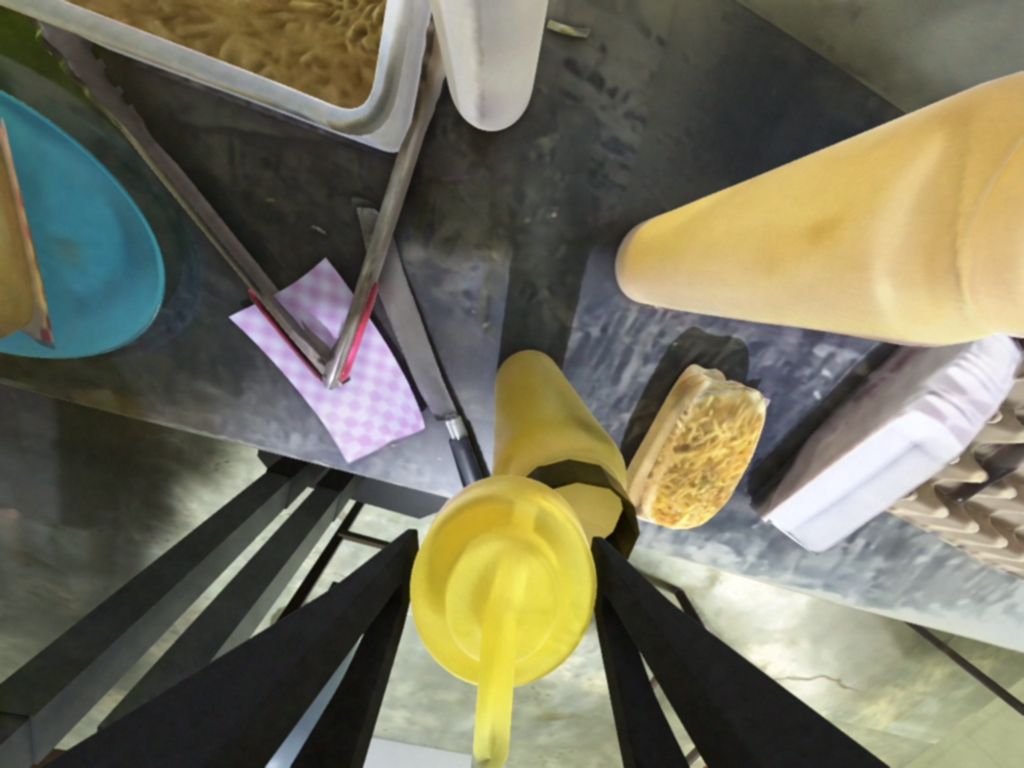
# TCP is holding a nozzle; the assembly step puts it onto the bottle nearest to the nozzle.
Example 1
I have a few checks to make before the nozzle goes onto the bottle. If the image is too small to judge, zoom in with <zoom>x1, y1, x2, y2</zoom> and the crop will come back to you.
<zoom>260, 328, 700, 768</zoom>
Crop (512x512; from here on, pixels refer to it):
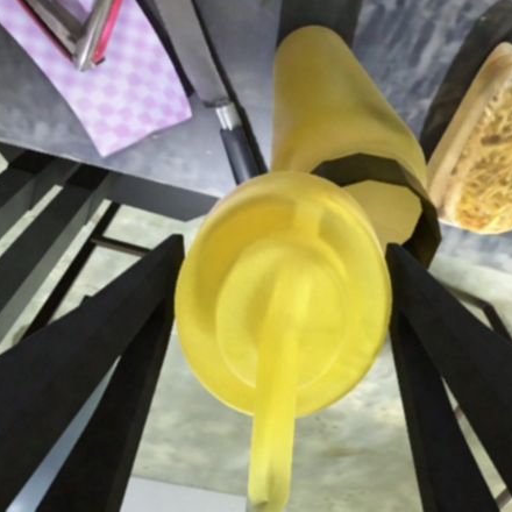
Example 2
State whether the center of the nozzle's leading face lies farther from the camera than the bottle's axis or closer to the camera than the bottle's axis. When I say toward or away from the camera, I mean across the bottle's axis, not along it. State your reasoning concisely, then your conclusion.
Leading end at [285, 268], bottle at [366, 242]
Gap along the axis ≈ 12.9 mm
Pushed straight on, it lands at [284, 234]
Its miss has a component of 21.4 px closer to the camera
Scale that way ≈ 2.48 px/mm
Offset = 21.4 / 2.48 = 8.6 mm
=> Closer
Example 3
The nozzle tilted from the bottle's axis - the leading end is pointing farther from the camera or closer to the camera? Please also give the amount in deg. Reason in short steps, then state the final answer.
If it were straight, the nozzle would be seen about 48° from end-on
It's seen about 30° from end-on
Its tail end leans 48 - 30 = 18° closer to the camera, so its leading end points farther from the camera
=> Farther, 18°
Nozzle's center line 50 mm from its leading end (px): [271, 468]
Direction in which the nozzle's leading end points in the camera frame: [0.02, 0.00, 1.00]
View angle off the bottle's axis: 46°
